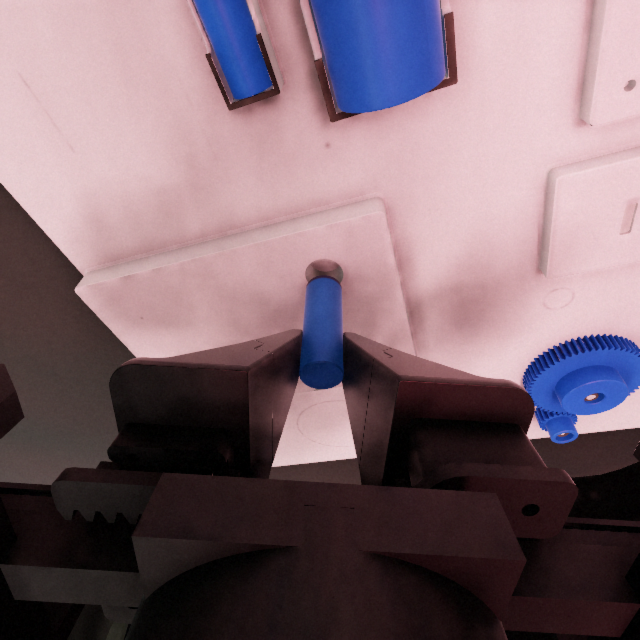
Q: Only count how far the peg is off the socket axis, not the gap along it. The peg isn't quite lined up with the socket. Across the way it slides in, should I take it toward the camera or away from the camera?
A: toward
